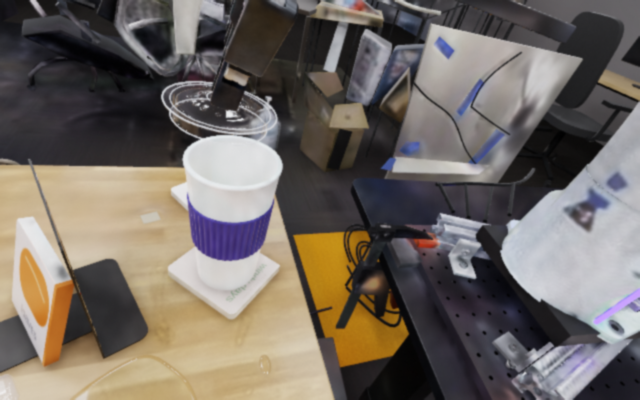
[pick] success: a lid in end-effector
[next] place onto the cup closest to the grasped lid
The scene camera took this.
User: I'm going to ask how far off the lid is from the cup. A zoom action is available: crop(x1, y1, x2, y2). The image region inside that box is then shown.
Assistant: crop(110, 10, 340, 240)
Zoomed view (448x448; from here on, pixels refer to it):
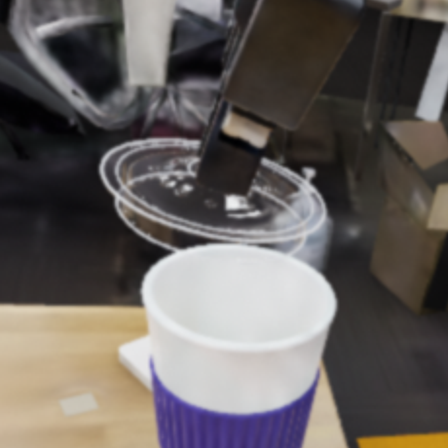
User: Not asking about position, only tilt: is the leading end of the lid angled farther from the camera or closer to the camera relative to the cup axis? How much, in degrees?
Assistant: Closer, 1°
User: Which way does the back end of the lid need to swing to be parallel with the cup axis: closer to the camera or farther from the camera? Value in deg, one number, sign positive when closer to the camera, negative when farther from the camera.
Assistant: 1
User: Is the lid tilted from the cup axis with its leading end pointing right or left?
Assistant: Left
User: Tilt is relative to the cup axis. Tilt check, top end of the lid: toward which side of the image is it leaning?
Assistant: Right
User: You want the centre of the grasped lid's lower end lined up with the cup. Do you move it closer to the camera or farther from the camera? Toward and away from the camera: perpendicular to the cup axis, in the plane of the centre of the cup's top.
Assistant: Closer
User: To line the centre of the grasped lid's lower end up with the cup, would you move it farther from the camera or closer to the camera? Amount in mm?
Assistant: Closer, 8.1 mm
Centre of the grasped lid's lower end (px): (215, 215)
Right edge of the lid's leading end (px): (305, 233)
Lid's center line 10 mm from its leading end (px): (218, 195)
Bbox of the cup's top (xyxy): [141, 242, 335, 348]
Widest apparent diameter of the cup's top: 195 px
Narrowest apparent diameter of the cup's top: 103 px
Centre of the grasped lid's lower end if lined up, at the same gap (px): (247, 227)
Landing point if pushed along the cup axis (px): (213, 278)
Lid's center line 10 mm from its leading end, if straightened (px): (216, 195)
